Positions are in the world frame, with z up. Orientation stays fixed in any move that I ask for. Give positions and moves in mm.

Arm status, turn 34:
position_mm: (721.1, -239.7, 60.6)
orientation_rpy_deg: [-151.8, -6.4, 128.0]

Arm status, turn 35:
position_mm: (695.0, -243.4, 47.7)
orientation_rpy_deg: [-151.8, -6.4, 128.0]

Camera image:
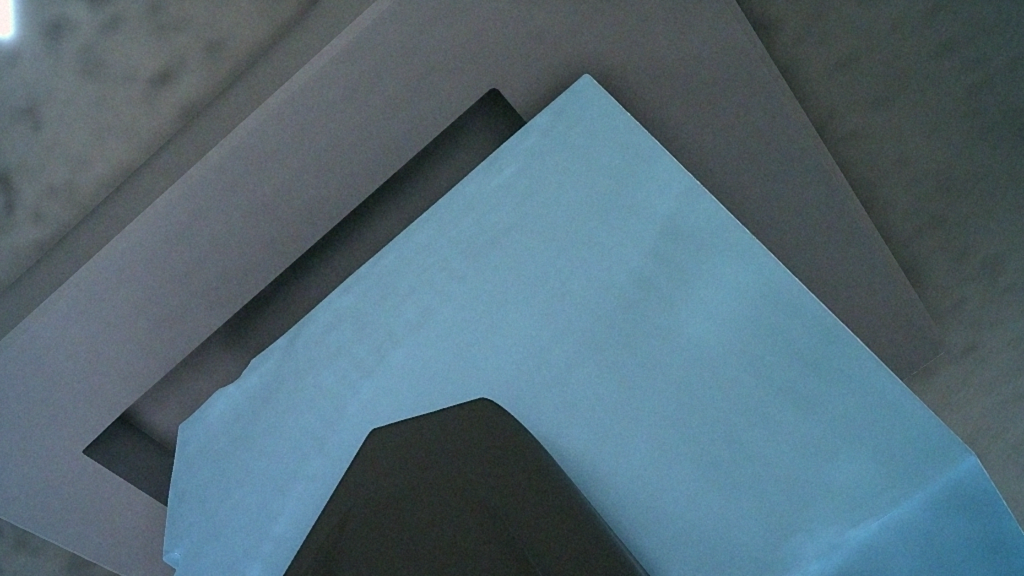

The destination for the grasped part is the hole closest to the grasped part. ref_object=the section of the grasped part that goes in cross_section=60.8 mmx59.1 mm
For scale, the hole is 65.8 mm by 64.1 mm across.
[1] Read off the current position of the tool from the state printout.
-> (695.0, -243.4, 47.7)
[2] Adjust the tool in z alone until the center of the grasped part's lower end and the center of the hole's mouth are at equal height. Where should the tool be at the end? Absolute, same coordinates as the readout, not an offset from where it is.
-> (695.0, -243.4, 40.2)
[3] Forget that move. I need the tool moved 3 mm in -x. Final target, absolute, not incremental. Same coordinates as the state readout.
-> (692.0, -243.4, 47.7)
